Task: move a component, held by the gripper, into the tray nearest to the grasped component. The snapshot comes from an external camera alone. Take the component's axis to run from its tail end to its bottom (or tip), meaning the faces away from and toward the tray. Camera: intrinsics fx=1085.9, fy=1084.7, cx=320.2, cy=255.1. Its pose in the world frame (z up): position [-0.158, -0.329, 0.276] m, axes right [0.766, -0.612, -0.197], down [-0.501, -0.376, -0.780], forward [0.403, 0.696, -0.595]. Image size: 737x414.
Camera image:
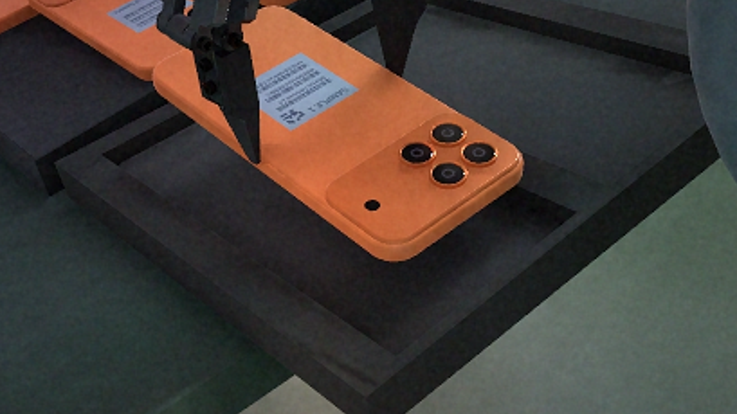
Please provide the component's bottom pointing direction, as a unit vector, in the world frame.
[0.00, 0.20, -0.98]
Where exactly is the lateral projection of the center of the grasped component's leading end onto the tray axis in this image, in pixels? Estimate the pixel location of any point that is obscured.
[300, 136]
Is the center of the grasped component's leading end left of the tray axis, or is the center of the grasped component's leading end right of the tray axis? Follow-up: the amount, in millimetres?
Right, 12 mm
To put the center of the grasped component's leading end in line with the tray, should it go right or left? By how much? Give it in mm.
Left, 12 mm
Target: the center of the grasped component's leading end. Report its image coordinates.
[327, 127]
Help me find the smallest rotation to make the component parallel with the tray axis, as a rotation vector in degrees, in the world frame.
[-11, 0, 0]
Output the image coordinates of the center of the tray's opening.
[312, 184]
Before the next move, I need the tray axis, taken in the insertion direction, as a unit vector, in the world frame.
[0.00, 0.00, -1.00]
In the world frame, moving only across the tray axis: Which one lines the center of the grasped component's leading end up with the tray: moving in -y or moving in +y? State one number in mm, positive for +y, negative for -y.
5
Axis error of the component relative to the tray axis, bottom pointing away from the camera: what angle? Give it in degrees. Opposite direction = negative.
10
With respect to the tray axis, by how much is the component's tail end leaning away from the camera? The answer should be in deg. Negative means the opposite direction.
-10
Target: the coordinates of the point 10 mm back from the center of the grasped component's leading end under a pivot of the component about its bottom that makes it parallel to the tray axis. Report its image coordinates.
[322, 107]
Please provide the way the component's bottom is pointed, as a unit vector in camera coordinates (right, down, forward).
[0.07, 0.69, 0.72]
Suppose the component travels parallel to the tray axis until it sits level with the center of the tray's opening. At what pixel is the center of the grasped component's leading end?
[338, 176]
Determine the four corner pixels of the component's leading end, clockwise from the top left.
[145, 86], [276, 15], [533, 174], [393, 273]
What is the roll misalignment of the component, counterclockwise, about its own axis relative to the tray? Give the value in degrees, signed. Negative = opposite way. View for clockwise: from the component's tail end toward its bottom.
1
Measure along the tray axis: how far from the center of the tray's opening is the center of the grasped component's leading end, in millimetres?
25 mm
